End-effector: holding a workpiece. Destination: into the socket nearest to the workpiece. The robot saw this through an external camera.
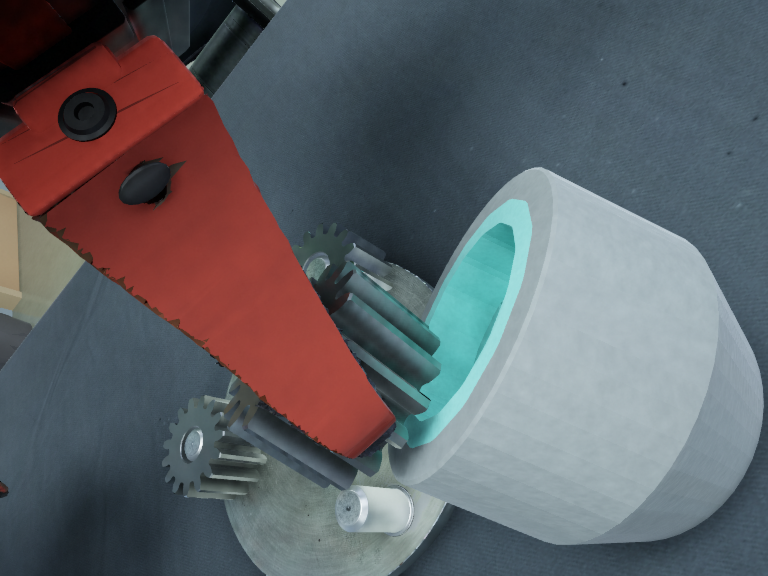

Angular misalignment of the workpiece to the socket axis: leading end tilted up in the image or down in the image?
Down
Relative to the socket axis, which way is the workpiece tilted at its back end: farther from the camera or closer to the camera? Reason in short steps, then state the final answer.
If it were straight, the workpiece would be seen about 79° from end-on
It's seen about 63° from end-on
Its back end leans 79 - 63 = 16° closer to the camera, so its leading end points farther from the camera
So: Closer
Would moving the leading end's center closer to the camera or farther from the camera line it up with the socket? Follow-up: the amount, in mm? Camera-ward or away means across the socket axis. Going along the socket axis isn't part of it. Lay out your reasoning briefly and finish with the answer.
Leading end at (374, 402), socket at (457, 319)
Gap along the axis ≈ 9.7 mm
Pushed straight in, it lands at (412, 418)
Its miss has a component of 3.4 px farther from the camera
Scale that way ≈ 1.19 px/mm
Offset = 3.4 / 1.19 = 2.9 mm
So: Closer, 2.9 mm
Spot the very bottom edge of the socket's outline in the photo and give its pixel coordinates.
(416, 418)
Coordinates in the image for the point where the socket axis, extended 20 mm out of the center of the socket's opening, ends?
(378, 283)
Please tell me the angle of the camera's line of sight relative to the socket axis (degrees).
74°
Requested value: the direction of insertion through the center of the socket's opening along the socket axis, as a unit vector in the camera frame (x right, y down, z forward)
[0.90, 0.41, 0.13]
